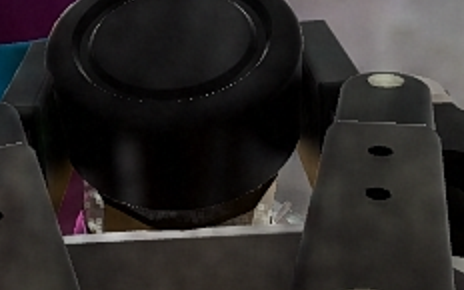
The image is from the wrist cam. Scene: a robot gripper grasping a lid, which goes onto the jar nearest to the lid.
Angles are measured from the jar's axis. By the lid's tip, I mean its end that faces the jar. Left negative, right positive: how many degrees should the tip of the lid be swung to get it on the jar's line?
-7.0°
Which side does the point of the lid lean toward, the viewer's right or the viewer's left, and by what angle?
The viewer's right, 7.0°
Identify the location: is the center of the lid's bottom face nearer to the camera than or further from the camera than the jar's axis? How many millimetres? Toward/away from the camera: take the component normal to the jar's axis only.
Nearer, 2 mm
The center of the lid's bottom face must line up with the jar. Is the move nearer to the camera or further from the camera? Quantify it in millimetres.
Further, 2 mm
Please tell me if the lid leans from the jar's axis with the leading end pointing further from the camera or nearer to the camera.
Further
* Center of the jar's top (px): (179, 151)
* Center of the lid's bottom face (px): (181, 117)
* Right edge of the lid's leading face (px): (302, 113)
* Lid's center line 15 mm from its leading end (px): (174, 55)
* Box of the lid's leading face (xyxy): [63, 41, 302, 212]
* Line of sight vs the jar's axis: 44.8 degrees
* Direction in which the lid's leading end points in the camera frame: [0.11, 0.77, 0.63]
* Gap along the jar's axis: 11 mm
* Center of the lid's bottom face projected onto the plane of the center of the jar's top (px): (179, 159)
